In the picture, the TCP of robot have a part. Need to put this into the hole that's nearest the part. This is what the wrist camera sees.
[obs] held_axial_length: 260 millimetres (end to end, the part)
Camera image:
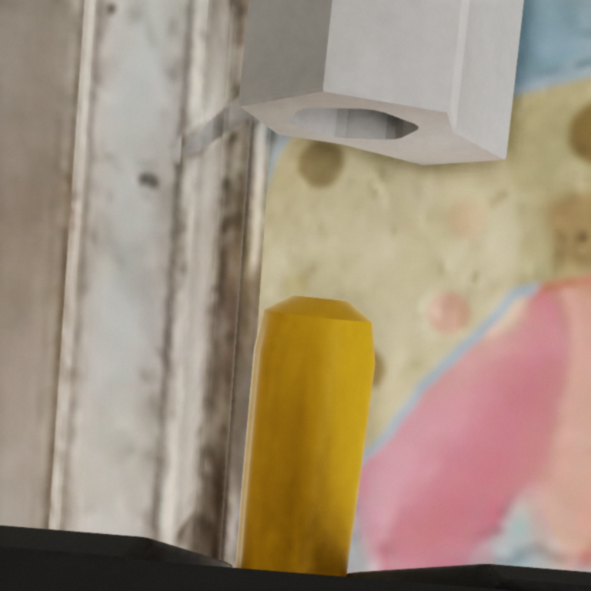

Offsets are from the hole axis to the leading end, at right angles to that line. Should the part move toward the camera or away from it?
away

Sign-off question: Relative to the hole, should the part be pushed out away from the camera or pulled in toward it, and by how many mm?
Out away from the camera, 3.7 mm

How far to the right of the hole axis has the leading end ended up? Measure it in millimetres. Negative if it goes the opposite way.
-2.4

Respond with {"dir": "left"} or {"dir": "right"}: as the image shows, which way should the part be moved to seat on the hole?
{"dir": "right"}

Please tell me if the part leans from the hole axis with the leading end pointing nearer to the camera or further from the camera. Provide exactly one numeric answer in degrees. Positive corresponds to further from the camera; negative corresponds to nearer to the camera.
0

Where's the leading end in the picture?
(320, 298)

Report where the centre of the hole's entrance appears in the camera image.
(352, 124)

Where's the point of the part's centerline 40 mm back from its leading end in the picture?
(295, 523)

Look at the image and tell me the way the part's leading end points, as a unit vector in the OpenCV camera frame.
[0.11, -0.99, -0.02]

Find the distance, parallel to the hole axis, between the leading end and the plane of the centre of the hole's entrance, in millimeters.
31.5 mm

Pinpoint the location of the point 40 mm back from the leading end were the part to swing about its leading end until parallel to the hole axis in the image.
(295, 523)

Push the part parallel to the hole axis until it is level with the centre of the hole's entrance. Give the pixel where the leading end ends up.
(339, 118)

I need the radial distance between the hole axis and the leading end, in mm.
4.4 mm
